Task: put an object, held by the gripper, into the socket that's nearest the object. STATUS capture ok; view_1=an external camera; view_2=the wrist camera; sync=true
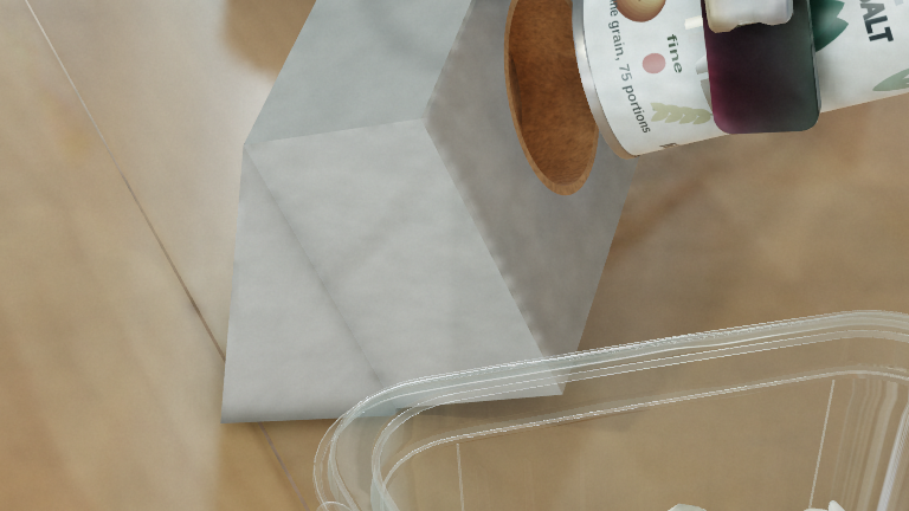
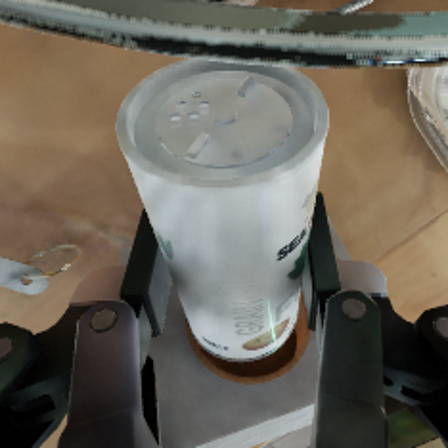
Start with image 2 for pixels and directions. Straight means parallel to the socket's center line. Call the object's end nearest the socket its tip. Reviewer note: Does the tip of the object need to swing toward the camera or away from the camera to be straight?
The tip needs to swing 4° toward the camera.
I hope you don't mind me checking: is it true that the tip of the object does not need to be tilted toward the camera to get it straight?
No
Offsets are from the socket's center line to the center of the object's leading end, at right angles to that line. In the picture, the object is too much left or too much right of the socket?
Too much left
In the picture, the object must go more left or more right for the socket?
More right
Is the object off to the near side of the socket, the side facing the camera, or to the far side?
near
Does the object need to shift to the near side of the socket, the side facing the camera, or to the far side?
far
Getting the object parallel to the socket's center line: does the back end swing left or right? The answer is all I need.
right
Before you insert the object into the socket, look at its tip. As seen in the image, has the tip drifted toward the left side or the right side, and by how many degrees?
The right side, 7 degrees
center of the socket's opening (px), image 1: (553, 84)
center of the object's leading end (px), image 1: (605, 68)
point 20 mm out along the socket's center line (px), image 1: (636, 71)
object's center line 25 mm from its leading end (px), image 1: (712, 41)
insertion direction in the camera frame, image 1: [-0.89, 0.10, 0.45]
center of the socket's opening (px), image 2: (249, 315)
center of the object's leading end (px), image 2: (243, 303)
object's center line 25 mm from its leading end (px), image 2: (239, 271)
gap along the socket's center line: 11.5 mm
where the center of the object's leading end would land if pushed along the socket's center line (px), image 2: (240, 317)
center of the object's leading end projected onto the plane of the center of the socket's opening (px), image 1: (558, 75)
